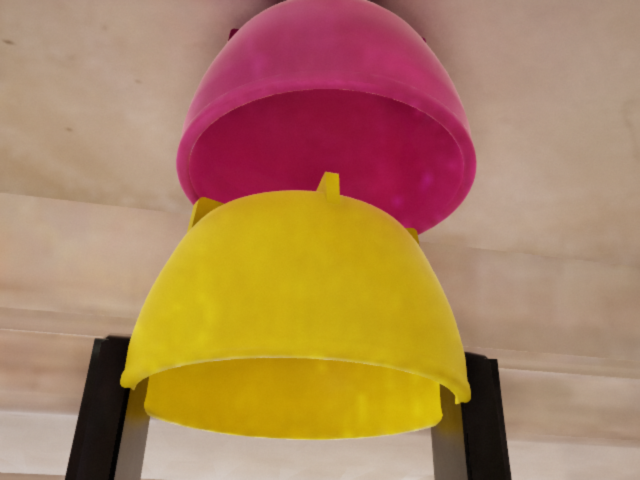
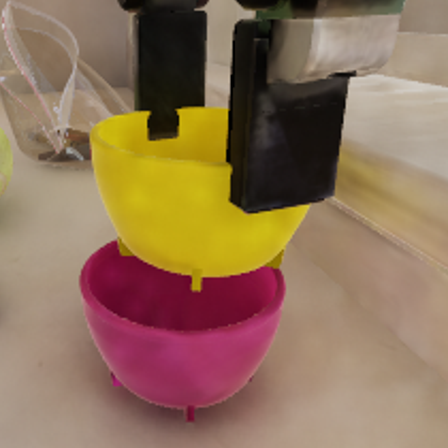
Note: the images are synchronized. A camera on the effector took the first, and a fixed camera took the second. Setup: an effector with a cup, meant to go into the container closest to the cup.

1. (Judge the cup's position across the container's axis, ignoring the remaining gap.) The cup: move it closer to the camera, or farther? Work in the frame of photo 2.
Farther
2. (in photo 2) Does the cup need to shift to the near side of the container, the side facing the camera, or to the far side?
far
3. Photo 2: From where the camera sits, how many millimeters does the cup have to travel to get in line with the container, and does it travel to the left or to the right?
5.3 mm, to the left
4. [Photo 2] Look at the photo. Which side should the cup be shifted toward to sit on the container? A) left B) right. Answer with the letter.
A
